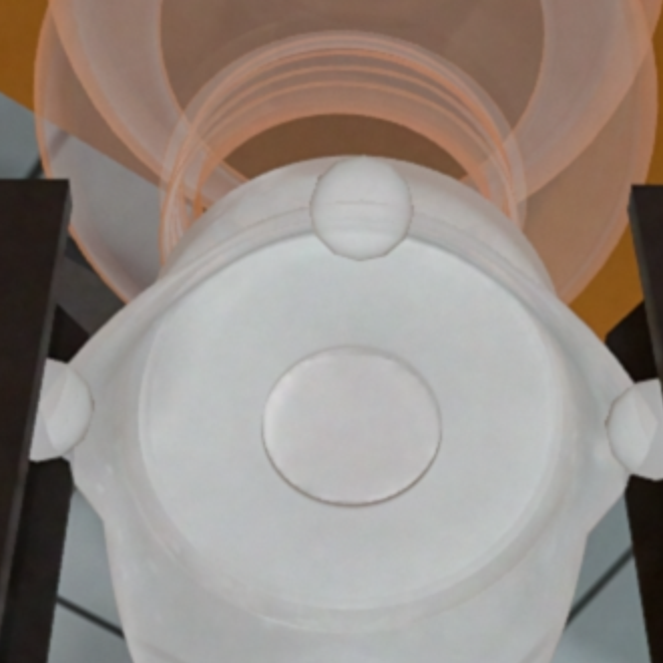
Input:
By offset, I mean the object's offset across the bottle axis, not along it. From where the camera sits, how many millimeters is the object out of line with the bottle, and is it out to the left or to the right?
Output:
2.1 mm, to the right

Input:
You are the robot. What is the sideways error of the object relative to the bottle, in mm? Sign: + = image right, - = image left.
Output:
+2.1 mm

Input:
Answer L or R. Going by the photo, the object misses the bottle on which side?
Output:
R

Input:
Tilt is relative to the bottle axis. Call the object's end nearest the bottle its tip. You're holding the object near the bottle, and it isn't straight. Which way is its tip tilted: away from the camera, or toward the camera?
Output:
away

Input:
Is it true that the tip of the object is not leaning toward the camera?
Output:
Yes

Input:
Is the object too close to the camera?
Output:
Yes.

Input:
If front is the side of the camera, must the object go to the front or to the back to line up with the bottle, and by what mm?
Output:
To the back, 2.0 mm.
